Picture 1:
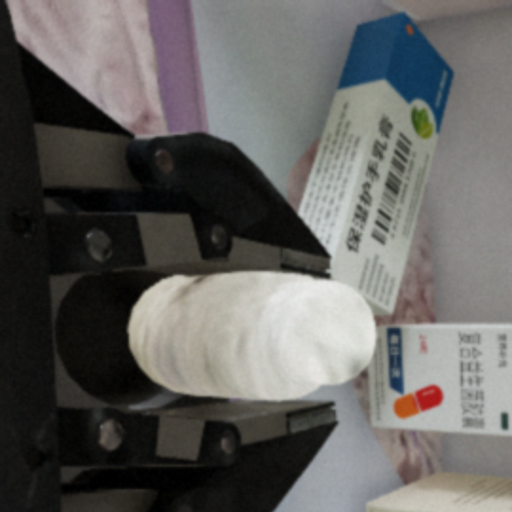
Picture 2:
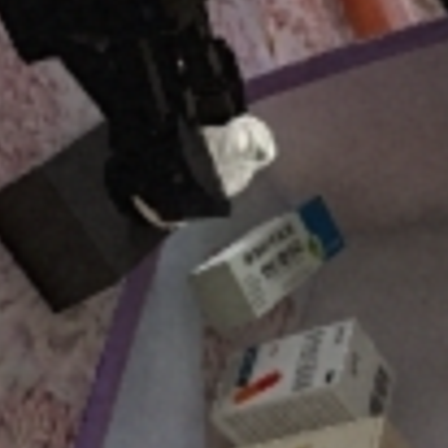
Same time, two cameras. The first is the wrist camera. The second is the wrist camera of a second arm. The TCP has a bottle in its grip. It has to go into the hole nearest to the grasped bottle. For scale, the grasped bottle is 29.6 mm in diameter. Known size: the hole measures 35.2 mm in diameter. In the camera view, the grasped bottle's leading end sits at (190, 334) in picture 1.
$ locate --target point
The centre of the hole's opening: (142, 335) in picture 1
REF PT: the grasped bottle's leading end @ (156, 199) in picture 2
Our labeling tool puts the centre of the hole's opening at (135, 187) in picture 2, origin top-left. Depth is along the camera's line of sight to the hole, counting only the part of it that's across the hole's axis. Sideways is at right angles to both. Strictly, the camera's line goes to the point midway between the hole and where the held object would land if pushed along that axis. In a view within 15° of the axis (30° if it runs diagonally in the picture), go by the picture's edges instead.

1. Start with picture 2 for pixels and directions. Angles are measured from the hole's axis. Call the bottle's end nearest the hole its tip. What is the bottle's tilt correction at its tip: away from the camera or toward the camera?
The tip needs 1.5° toward the camera.
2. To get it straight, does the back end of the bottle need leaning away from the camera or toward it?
Away from the camera
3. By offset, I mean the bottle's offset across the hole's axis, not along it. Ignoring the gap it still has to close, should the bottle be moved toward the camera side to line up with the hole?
Yes
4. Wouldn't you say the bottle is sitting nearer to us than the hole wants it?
No
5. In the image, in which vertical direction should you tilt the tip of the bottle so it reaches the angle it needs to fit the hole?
Up
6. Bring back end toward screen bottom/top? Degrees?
Toward screen bottom, 4.9°
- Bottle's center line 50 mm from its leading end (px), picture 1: (321, 332)
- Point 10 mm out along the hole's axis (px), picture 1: (168, 335)
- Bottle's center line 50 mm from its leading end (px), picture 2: (247, 143)
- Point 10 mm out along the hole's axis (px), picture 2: (153, 177)
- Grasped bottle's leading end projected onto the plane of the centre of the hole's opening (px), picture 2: (150, 202)
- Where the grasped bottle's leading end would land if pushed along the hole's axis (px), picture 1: (182, 334)
